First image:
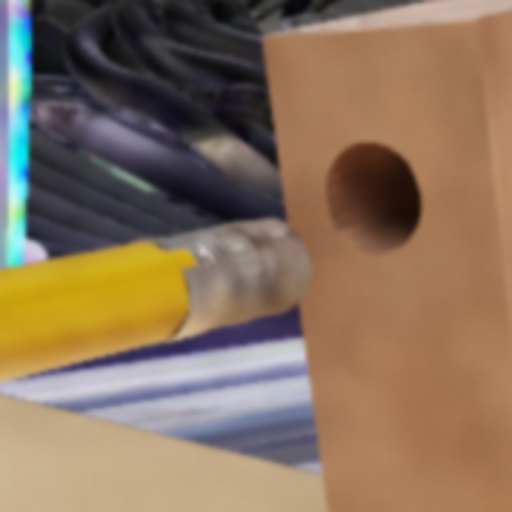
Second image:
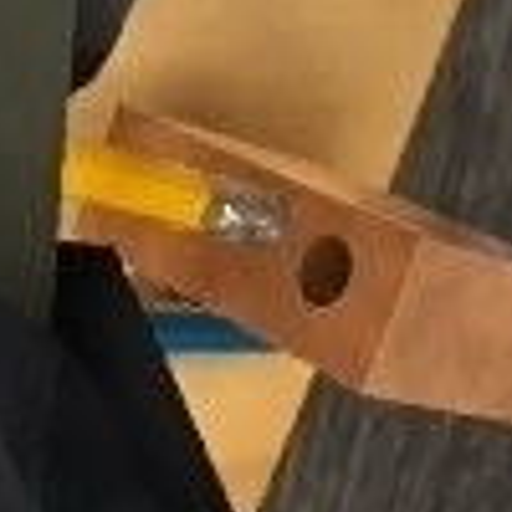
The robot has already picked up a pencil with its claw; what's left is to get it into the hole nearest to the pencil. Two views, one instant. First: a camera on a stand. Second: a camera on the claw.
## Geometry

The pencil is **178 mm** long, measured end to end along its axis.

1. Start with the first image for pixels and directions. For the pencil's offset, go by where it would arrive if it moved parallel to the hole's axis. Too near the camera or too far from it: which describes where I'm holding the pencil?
Too far from it.

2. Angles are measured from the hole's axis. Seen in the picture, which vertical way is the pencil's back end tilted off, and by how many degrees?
Up, 4°

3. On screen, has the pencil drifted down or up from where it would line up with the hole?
Down

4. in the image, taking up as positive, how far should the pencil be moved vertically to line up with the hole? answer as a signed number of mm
+2.5 mm

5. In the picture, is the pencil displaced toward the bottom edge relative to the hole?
Yes
